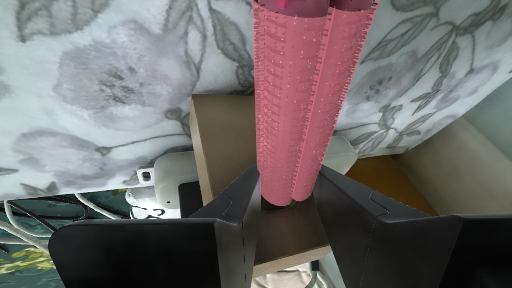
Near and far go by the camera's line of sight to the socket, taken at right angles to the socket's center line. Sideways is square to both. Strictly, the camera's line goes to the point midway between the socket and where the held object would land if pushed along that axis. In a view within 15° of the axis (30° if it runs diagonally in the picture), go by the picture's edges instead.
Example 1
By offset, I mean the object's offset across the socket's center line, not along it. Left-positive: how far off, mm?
-5 mm
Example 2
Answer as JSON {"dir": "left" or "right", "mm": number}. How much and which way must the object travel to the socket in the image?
{"dir": "left", "mm": 5}
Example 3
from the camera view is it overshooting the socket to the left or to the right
to the right
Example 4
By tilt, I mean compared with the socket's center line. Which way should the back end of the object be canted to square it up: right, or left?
It should be canted right.
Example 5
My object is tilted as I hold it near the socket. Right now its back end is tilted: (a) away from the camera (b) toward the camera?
b
